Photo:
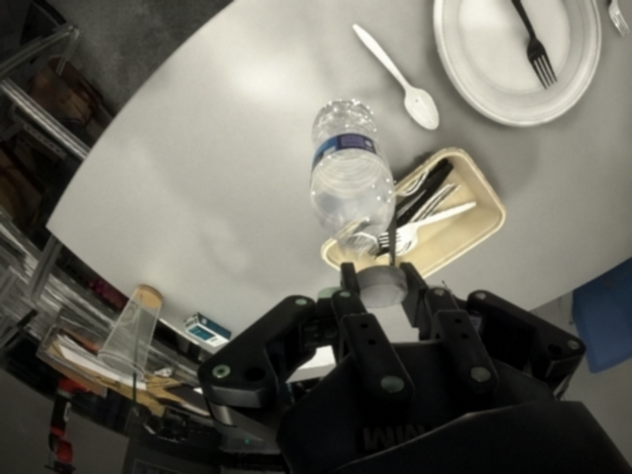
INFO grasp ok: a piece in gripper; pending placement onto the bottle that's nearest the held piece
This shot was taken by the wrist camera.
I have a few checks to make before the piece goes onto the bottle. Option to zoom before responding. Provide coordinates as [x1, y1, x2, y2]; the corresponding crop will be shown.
[310, 180, 430, 300]
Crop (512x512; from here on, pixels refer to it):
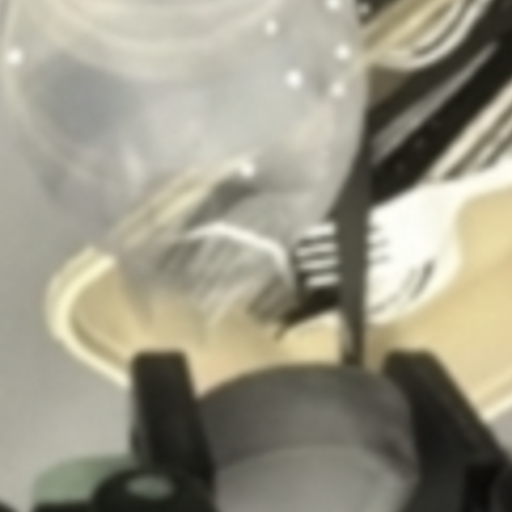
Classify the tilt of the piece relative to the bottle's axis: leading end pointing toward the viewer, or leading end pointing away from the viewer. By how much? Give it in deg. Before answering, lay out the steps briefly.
Leading end at (292, 418)
10 mm back along its center line: (300, 489)
If it were straight, that would be at (301, 480)
The difference has a component of 9.4 px away from the viewer
At about 4.79 px/mm, that's 9.4 / 4.79 = 2.0 mm
Its tail end leans asin(2.0 / 10) = 12° that way, so its leading end points toward the viewer
Final answer: 12 degrees toward
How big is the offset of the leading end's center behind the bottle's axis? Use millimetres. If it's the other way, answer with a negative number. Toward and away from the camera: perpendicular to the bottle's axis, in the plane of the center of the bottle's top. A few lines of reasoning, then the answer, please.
Leading end at (292, 418), bottle at (209, 290)
Gap along the axis ≈ 20.6 mm
Pushed straight on, it lands at (276, 305)
Its miss has a component of 24.0 px away from the viewer
Scale that way ≈ 5.14 px/mm
Offset = 24.0 / 5.14 = 4.7 mm
Final answer: 4.7
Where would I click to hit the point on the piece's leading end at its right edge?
(407, 405)
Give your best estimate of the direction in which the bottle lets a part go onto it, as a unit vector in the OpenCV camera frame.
[0.03, -0.67, 0.74]
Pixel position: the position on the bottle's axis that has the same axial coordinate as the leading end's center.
(221, 404)
